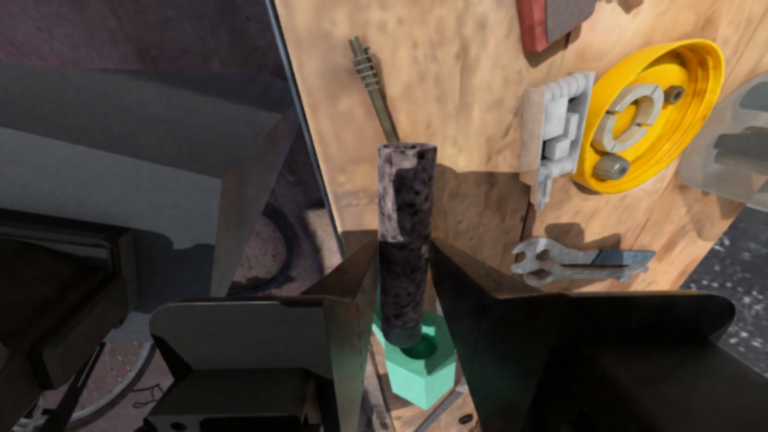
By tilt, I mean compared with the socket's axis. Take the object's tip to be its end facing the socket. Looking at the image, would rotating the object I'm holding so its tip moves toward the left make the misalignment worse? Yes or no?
Yes
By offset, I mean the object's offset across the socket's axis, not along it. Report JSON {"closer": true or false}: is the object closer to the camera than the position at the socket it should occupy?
{"closer": false}
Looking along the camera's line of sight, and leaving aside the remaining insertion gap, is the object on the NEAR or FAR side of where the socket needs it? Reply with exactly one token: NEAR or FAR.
FAR
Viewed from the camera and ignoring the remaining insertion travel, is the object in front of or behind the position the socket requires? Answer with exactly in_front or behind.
behind
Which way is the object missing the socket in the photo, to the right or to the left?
It's missing it to the left.
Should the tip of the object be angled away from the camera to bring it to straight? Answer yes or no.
yes
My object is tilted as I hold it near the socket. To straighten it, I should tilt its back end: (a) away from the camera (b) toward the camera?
b
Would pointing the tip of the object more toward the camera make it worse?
Yes
